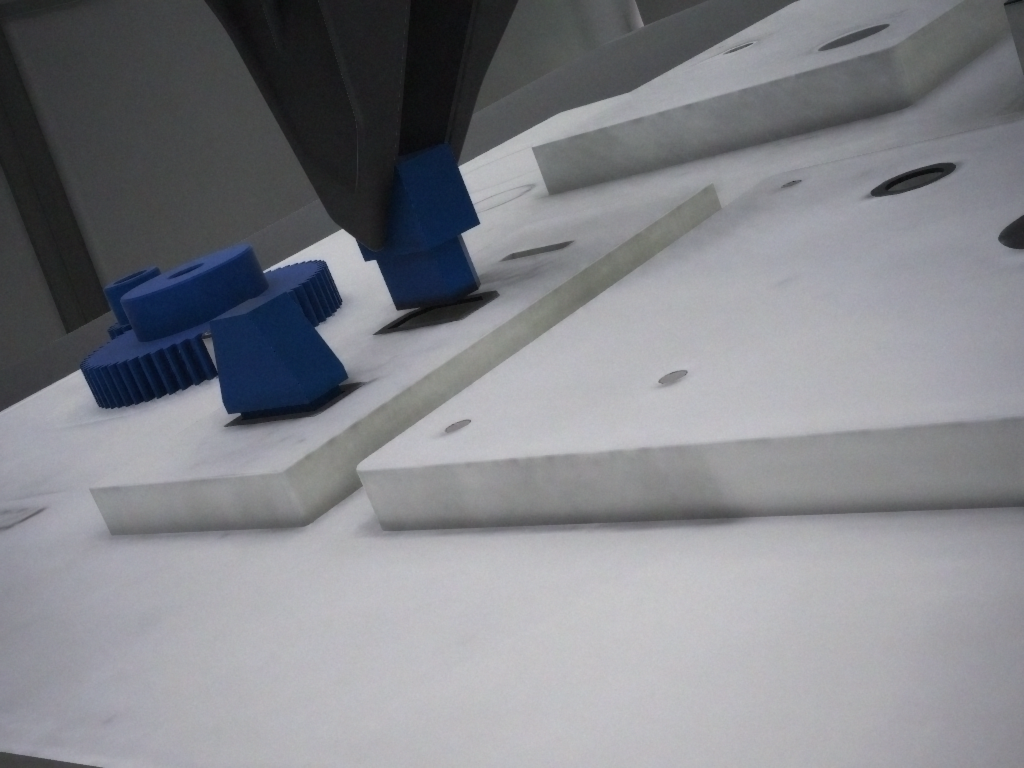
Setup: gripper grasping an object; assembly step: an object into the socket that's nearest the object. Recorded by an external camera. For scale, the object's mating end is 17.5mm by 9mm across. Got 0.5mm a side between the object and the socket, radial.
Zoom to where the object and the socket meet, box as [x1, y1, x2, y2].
[290, 150, 550, 410]
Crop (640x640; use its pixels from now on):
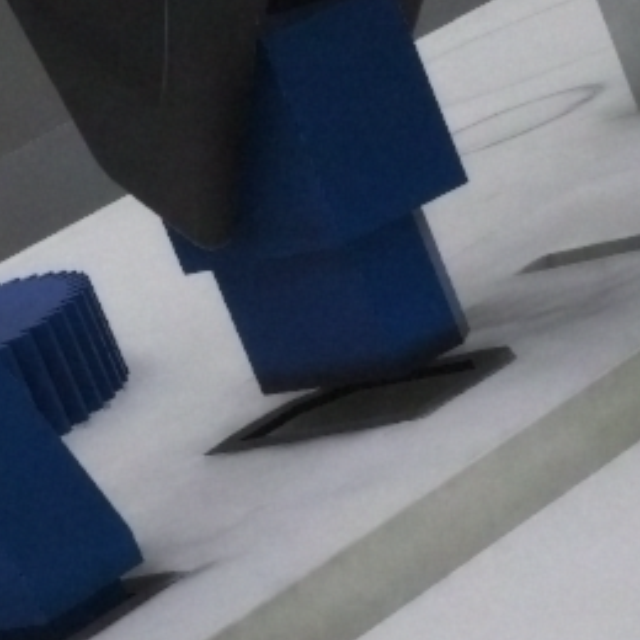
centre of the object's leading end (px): (377, 361)
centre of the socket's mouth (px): (369, 397)
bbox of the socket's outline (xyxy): [236, 361, 475, 441]
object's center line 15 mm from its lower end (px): (297, 164)
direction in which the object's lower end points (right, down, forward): [0.36, 0.90, 0.23]
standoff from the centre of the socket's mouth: 2 mm
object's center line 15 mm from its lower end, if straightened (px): (297, 164)
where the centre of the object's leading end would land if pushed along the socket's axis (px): (386, 384)
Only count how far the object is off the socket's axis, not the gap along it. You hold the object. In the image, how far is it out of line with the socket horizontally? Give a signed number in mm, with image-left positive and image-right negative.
-2 mm
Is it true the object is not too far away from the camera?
No
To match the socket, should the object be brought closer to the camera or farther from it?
Closer
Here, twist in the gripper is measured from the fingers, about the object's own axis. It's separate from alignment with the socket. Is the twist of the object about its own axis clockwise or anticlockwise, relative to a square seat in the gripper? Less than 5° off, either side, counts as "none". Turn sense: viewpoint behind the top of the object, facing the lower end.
none
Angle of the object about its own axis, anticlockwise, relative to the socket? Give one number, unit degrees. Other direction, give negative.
-10
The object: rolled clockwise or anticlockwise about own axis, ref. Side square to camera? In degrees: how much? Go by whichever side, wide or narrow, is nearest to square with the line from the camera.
34° anticlockwise
